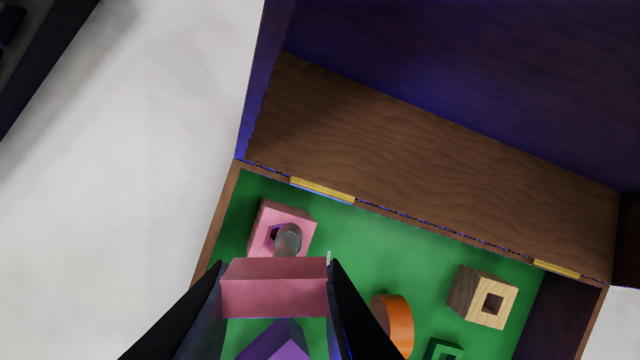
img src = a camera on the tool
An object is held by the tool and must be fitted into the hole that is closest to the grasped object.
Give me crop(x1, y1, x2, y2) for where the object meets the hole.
crop(220, 180, 330, 290)
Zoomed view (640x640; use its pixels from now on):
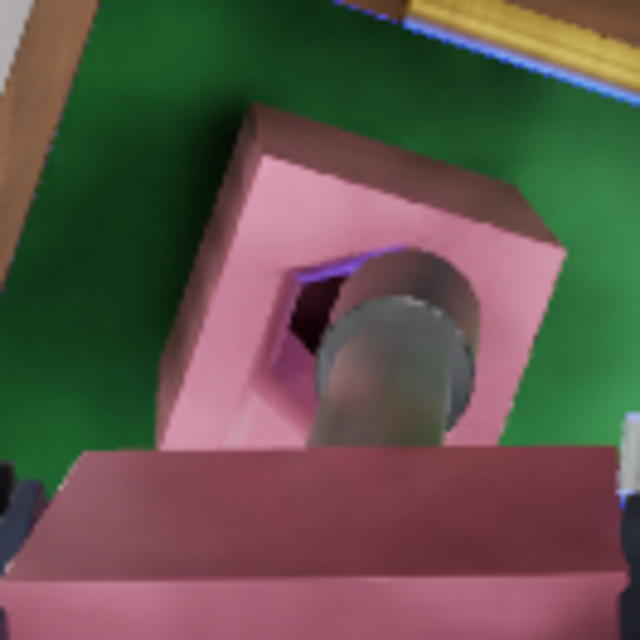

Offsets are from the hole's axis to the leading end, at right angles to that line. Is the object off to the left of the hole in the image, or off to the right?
It's off to the right.

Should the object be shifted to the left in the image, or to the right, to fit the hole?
It should be shifted to the left.

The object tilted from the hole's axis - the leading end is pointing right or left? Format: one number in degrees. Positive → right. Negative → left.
10

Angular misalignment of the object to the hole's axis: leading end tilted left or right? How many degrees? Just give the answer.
right, 10 deg

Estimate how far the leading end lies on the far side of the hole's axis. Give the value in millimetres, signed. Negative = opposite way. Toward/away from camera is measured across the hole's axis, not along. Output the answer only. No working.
-3.3

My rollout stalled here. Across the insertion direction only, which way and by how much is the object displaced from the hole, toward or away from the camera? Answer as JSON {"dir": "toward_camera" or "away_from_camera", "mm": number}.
{"dir": "toward_camera", "mm": 3.3}
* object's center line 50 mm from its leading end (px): [341, 587]
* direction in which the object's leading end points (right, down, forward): [-0.01, -0.13, 0.99]
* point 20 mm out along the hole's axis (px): [389, 435]
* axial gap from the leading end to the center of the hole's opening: 6.0 mm
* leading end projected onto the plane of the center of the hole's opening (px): [400, 299]
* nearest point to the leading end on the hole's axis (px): [371, 376]
